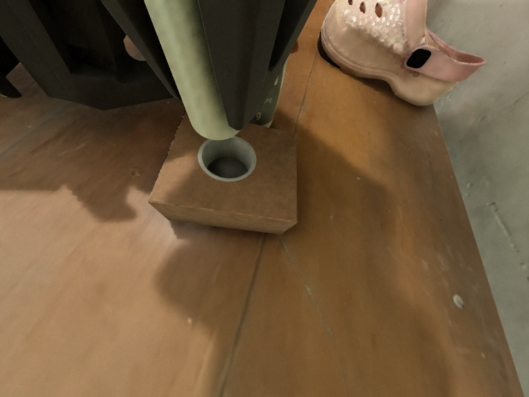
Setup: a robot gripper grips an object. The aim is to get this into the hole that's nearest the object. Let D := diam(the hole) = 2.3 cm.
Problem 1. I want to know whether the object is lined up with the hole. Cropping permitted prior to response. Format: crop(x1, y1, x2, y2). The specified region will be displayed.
crop(90, 0, 360, 270)
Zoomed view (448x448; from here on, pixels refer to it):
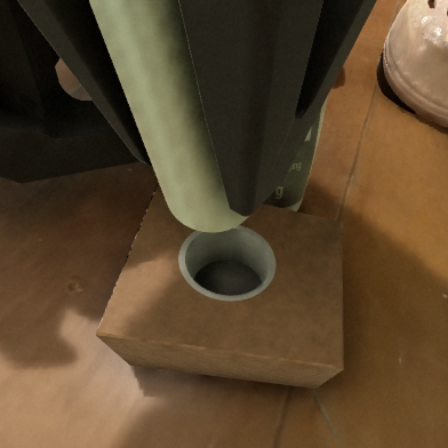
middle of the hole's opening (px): [229, 259]
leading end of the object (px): [212, 193]
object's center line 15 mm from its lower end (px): [192, 118]
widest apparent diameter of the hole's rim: 85 px
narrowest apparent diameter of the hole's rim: 67 px
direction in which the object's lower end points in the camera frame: [-0.09, 0.20, 0.98]
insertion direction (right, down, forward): [-0.21, 0.40, 0.89]
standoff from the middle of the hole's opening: 0.0236 m
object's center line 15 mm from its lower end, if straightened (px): [207, 104]
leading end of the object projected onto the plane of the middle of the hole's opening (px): [216, 266]

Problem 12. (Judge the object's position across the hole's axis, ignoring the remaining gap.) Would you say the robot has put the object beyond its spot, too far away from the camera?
No

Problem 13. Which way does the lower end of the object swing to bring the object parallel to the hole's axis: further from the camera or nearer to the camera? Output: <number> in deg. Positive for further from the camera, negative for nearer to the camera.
-12

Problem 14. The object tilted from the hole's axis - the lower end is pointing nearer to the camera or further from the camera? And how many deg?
further, 12°

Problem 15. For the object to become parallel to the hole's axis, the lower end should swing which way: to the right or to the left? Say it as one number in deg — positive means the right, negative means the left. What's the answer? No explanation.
-8

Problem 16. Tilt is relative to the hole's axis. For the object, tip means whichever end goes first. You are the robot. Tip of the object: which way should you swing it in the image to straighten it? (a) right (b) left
b
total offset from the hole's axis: 0.0043 m
